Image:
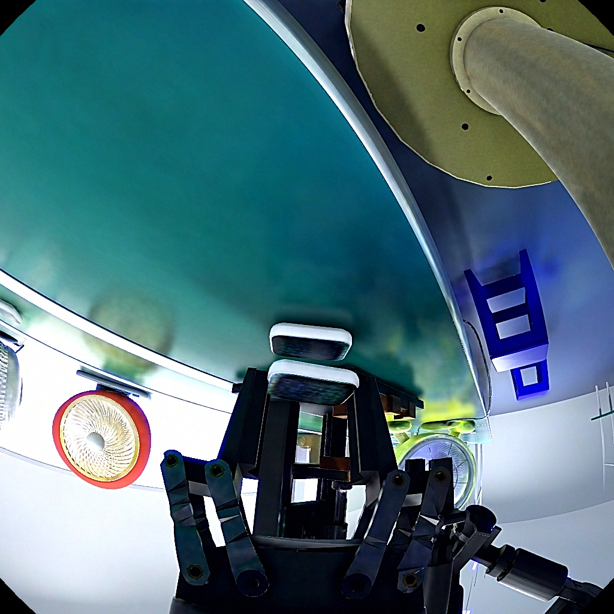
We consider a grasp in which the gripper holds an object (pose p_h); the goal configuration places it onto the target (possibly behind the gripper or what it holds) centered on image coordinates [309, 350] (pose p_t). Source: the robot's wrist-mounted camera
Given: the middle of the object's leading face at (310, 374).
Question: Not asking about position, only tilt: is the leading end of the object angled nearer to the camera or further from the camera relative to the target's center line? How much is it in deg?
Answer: further, 11°
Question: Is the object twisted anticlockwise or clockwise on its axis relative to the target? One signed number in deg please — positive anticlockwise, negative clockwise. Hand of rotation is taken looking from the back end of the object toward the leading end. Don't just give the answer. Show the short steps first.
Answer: Across its leading end, its midline runs from (274, 368) to (345, 380)
Matched to the target, that would run from (274, 371) to (346, 377)
So it's rolled about 9° clockwise
So: -9
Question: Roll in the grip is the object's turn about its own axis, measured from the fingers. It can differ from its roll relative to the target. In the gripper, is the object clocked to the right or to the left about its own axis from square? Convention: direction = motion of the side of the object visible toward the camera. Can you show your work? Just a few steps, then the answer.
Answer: Across its leading end, its midline runs from (274, 368) to (345, 380)
Square in the fingers, that would run from (274, 371) to (346, 377)
So it's rolled about 10° to the right
So: right
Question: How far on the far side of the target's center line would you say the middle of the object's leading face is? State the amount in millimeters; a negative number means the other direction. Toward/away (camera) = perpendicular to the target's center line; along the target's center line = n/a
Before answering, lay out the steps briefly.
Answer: Leading end at (310, 374), target at (309, 350)
Gap along the axis ≈ 17.3 mm
Pushed straight on, it lands at (313, 346)
Its miss has a component of 4.2 px nearer to the camera
Scale that way ≈ 0.6 px/mm
Offset = 4.2 / 0.6 = 7.0 mm
So: -7.0
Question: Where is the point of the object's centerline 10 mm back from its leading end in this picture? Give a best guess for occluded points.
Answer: (309, 391)
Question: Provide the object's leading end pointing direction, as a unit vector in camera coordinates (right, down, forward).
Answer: [0.06, -0.76, 0.64]
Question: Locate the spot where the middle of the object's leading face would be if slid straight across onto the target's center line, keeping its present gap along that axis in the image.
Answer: (306, 377)
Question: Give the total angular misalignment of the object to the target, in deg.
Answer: 11°
